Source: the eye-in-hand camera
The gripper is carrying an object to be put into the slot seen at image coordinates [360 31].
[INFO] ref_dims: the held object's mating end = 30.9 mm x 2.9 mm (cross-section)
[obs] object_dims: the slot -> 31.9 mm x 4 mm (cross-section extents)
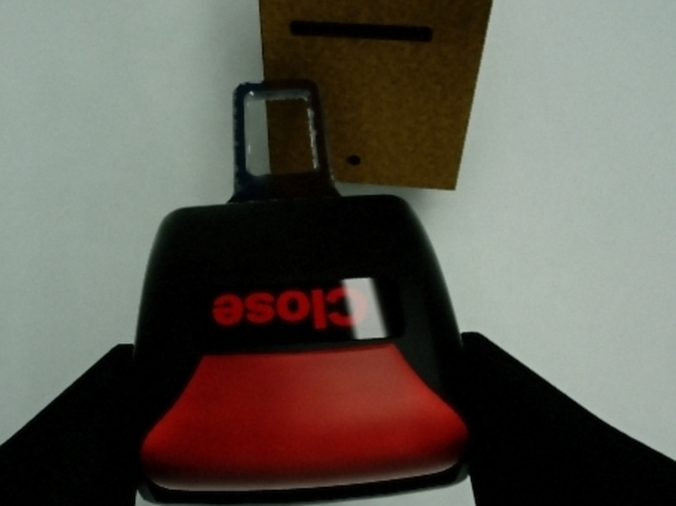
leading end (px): x=275, y=82
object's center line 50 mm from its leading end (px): x=289, y=268
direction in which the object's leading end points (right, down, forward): [-0.05, -0.73, 0.68]
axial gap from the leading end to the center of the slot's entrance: 10.1 mm
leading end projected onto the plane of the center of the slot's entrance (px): x=281, y=55
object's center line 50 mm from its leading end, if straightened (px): x=236, y=262
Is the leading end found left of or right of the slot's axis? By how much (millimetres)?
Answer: left, 16.9 mm
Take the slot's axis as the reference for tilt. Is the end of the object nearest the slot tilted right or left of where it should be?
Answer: left
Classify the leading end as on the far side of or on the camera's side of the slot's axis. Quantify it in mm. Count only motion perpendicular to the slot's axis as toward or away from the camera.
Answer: far side, 10.3 mm
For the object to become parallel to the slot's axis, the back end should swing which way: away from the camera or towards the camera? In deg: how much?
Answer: towards, 1 deg
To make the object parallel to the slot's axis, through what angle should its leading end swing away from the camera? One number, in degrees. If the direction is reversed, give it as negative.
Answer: 1
